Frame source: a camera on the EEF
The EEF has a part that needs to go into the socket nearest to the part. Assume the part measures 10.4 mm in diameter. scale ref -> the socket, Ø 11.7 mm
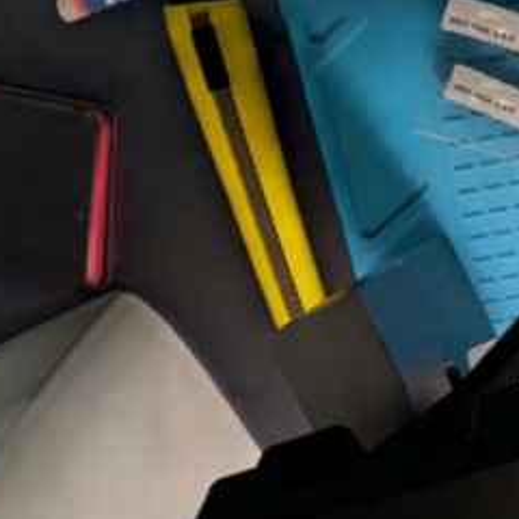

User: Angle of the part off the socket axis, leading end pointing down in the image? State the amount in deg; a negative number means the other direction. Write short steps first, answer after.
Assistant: Leading end at (476, 370)
10 mm back along its center line: (512, 354)
If it were straight, that would be at (512, 354)
The difference has a component of 0.3 px down in the image
At about 4.05 px/mm, that's 0.3 / 4.05 = 0.1 mm
Its back end leans asin(0.1 / 10) = 1° that way, so its leading end points up in the image
Final answer: -1

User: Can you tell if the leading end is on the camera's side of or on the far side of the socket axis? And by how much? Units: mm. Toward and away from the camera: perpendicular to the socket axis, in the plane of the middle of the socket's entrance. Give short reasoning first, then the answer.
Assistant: Leading end at (476, 370), socket at (455, 379)
Gap along the axis ≈ 3.1 mm
Pushed straight in, it lands at (465, 375)
Its miss has a component of 10.8 px away from the camera
Scale that way ≈ 1.07 px/mm
Offset = 10.8 / 1.07 = 10.1 mm
Final answer: 10.1 mm to the far side
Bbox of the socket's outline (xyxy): [443, 357, 466, 402]
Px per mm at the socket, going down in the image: 4.2
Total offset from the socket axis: 10.1 mm
